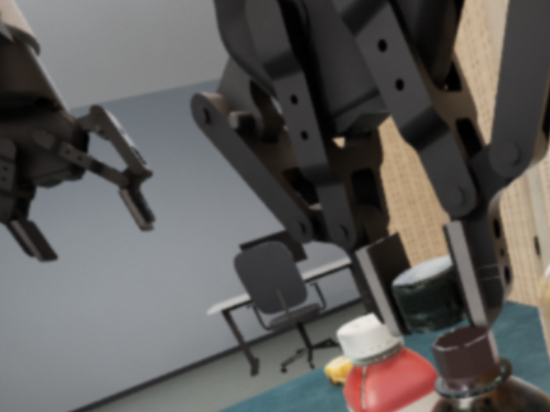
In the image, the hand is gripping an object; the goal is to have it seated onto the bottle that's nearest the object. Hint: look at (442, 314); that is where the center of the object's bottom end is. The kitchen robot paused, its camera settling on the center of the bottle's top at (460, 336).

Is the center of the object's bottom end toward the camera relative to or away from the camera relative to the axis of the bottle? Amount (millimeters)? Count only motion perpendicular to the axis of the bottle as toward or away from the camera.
7 mm away
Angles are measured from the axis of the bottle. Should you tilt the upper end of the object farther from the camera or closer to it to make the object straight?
farther
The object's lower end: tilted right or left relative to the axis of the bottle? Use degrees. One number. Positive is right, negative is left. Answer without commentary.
+3.1
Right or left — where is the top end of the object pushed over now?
It is pushed over to the left.
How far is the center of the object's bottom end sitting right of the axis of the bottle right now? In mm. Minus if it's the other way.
-4
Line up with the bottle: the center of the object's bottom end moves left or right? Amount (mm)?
4 mm right
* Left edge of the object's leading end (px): (408, 327)
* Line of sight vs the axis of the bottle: 71.2 degrees
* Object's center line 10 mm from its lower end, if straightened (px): (435, 290)
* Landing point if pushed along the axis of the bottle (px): (448, 333)
